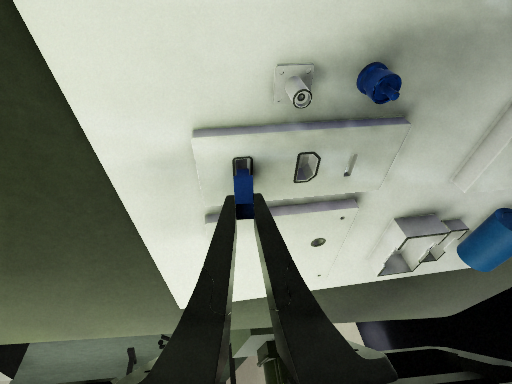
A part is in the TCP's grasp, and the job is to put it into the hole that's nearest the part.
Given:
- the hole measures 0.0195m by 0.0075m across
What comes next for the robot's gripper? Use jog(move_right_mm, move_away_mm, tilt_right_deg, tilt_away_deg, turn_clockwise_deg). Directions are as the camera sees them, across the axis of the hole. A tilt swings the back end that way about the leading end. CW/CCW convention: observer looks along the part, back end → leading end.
jog(0.8, -3.5, 3, 10, 0)
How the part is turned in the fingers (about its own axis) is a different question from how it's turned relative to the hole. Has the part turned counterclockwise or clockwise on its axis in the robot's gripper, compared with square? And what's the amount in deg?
clockwise, 0.9 degrees
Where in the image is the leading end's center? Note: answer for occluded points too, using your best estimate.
[243, 182]
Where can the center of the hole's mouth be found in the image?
[243, 173]
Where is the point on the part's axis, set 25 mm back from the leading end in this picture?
[244, 210]
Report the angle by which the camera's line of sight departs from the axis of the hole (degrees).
40.4 degrees
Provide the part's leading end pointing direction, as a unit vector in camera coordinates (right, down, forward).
[-0.07, -0.56, 0.82]
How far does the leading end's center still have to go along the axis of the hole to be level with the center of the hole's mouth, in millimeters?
3.7 mm
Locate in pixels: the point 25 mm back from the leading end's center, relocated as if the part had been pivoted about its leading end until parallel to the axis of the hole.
[248, 216]
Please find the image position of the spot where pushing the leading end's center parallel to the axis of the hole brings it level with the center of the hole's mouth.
[242, 178]
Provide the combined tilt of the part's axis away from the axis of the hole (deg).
10.9 degrees
